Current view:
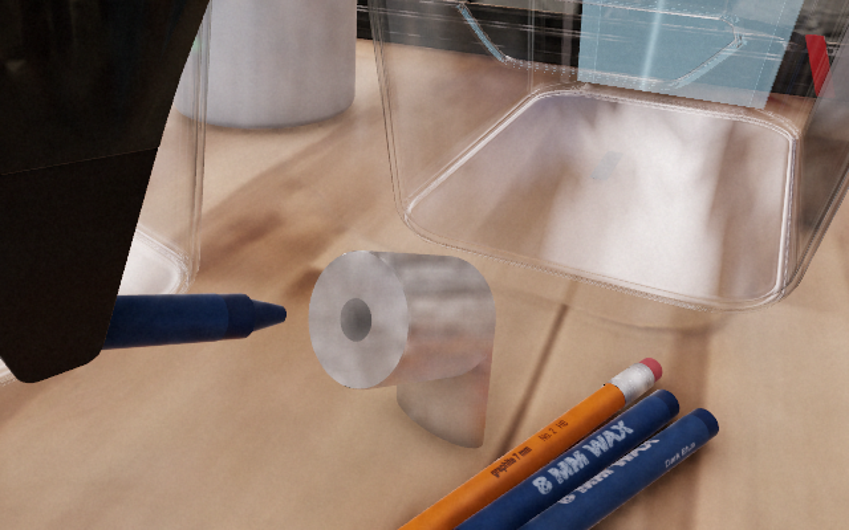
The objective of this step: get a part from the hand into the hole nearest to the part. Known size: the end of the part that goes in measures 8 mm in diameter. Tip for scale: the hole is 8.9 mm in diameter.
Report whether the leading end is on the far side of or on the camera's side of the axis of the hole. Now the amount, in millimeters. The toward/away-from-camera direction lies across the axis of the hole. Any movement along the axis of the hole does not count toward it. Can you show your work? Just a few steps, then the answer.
Leading end at [282, 314], hole at [355, 319]
Gap along the axis ≈ 19.8 mm
Pushed straight in, it lands at [356, 311]
Its miss has a component of 0.7 px towards the camera
Scale that way ≈ 3.54 px/mm
Offset = 0.7 / 3.54 = 0.2 mm
Answer: 0.2 mm to the camera's side
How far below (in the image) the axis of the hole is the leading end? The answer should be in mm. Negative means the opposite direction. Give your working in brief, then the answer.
Leading end at [282, 314], hole at [355, 319]
Gap along the axis ≈ 19.8 mm
Pushed straight in, it lands at [356, 311]
Its miss has a component of 8.0 px up in the image
Scale that way ≈ 4.86 px/mm
Offset = 8.0 / 4.86 = 1.6 mm
Answer: -1.6
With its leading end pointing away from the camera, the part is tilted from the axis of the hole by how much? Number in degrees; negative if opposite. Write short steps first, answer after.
If it were straight, the part would be seen about 49° from end-on
It's seen about 50° from end-on
Its rear end leans 50 - 49 = 1° away from the camera, so its leading end points towards the camera
Answer: -1
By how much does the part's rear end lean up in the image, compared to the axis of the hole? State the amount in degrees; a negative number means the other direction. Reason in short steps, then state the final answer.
Leading end at [282, 314]
30 mm back along its center line: [131, 321]
If it were straight, that would be at [133, 318]
The difference has a component of 2.6 px down in the image
At about 6.48 px/mm, that's 2.6 / 6.48 = 0.4 mm
Its rear end leans asin(0.4 / 30) = 1° that way, so its leading end points up in the image
Answer: -1
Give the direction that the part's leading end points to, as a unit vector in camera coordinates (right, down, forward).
[0.63, 0.01, 0.78]
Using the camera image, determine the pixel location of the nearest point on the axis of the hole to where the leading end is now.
[281, 322]
